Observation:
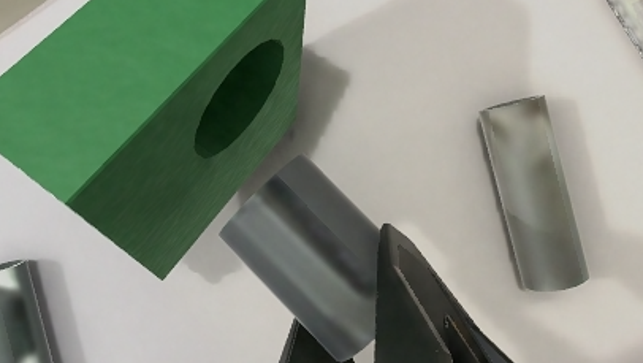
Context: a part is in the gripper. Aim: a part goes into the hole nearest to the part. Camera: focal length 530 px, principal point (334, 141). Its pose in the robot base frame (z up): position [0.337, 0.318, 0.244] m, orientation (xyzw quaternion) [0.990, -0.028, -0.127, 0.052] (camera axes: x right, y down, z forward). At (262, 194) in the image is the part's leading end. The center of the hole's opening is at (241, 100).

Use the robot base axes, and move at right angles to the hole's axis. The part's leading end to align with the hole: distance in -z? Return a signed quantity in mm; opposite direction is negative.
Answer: -5.1

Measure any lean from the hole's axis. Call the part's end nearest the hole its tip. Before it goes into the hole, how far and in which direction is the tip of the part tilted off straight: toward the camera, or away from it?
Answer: 5° toward the camera

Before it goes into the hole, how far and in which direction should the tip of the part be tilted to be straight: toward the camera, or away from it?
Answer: 5° away from the camera

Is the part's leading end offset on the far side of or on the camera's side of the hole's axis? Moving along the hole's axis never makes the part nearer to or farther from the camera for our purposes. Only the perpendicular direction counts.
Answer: Far side

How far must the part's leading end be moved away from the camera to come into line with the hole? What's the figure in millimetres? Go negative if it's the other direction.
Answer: -13.0

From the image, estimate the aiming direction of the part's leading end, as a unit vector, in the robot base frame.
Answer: [-0.67, 0.74, 0.02]

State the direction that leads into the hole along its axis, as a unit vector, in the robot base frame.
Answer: [-0.80, 0.59, 0.00]

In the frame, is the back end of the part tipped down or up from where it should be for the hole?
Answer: down

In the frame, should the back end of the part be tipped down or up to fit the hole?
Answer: up

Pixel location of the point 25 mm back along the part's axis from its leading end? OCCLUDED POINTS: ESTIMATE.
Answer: (313, 246)

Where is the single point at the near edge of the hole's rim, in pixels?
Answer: (222, 80)

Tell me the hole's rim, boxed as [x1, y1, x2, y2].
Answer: [194, 39, 284, 158]

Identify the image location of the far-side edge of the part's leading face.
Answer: (270, 195)

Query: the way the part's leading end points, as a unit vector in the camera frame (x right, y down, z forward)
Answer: [-0.71, -0.70, 0.08]

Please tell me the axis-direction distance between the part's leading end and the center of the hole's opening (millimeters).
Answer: 21.6

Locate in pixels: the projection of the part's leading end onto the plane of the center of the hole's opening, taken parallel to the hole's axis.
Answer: (213, 159)
